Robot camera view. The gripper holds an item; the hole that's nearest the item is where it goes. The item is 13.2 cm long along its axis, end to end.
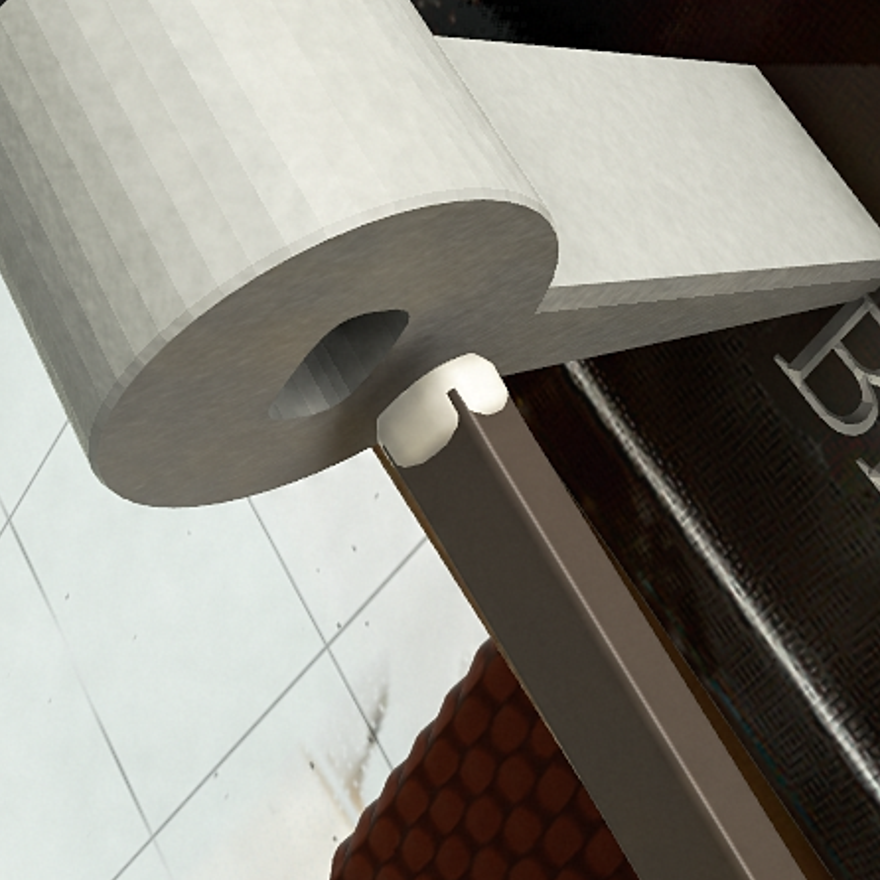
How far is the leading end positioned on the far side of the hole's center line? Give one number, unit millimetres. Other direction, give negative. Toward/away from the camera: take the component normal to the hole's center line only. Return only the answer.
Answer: +2.1
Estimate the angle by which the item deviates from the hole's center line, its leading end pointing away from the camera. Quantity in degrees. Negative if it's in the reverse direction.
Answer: -11
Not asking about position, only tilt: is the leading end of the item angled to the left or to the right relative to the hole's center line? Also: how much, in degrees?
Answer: left, 1°
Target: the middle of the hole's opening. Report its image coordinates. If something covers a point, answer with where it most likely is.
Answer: (338, 366)
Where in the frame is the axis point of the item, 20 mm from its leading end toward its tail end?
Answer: (590, 661)
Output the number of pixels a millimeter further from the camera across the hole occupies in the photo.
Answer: 6.3
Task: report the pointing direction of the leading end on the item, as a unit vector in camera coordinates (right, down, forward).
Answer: [-0.51, -0.84, 0.20]
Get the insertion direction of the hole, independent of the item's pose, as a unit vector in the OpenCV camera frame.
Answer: [-0.47, -0.79, 0.38]
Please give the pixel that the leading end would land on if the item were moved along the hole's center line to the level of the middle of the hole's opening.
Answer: (400, 346)
